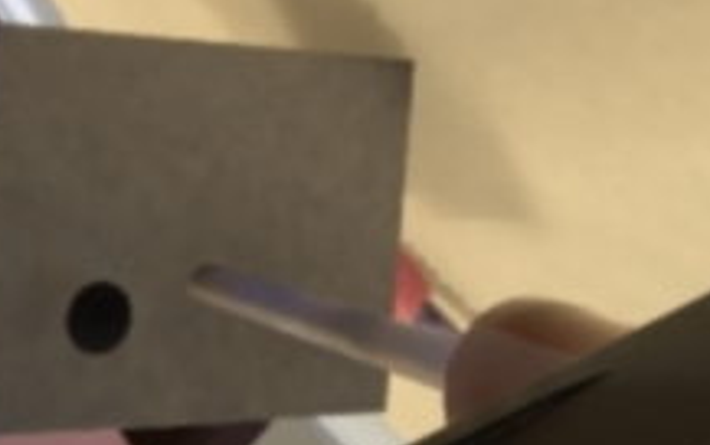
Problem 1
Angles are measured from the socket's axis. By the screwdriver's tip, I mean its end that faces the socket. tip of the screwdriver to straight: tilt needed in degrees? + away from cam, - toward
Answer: -13°
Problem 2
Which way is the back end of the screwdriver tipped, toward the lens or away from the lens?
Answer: Toward the lens
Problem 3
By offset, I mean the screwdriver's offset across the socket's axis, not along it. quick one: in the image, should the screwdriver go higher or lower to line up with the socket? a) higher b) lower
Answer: b
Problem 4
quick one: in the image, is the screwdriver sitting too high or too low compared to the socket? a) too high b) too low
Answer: a
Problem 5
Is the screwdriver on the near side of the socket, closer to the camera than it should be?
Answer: No
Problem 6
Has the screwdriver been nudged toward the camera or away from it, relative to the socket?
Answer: Away from it
